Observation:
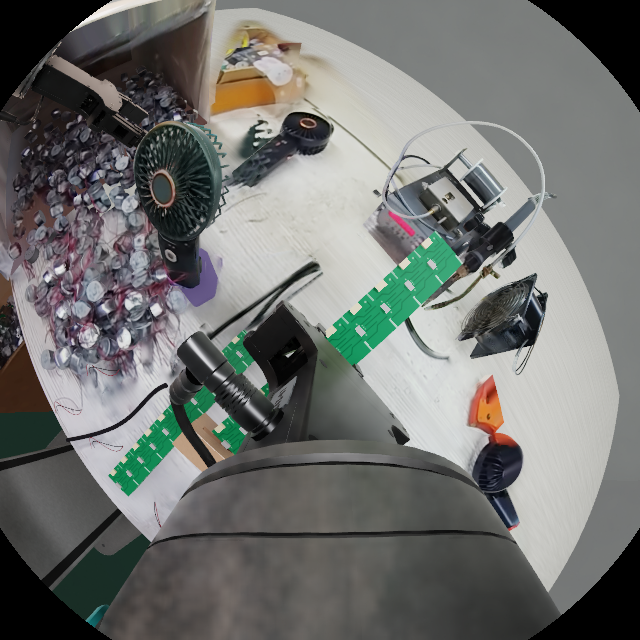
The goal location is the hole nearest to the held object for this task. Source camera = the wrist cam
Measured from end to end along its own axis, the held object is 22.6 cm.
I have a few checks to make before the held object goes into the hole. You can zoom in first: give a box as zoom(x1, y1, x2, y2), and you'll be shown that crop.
zoom(180, 410, 280, 510)
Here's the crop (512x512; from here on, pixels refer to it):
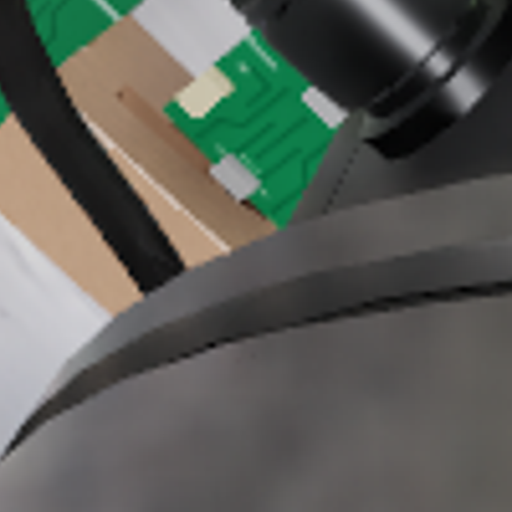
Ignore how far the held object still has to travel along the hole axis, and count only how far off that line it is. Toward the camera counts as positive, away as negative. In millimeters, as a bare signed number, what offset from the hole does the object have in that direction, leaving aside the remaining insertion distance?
4.2
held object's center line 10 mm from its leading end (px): (267, 151)
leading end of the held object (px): (228, 182)
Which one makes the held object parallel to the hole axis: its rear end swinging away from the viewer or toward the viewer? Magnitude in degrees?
away, 12°
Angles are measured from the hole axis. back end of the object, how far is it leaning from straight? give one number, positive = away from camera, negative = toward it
-12°
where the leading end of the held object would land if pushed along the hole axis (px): (216, 194)
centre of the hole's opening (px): (198, 162)
